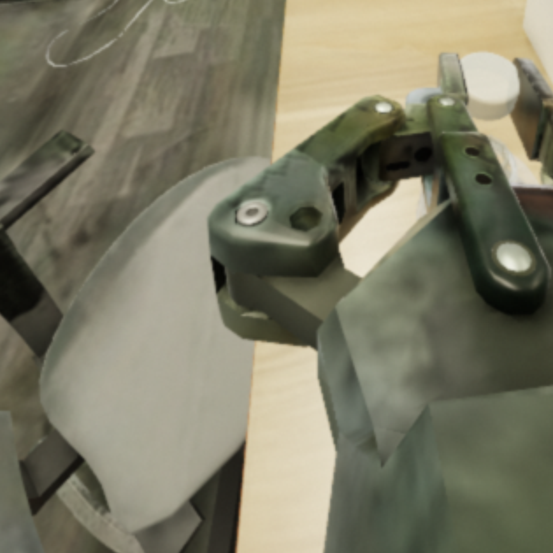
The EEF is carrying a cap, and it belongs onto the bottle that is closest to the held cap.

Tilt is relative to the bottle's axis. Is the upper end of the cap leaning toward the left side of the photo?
No

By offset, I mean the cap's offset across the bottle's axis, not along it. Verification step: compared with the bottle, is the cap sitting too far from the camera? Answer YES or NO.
YES

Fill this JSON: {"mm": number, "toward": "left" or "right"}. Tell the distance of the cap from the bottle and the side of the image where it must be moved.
{"mm": 3.8, "toward": "right"}

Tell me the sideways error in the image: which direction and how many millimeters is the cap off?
Left, 3.8 mm
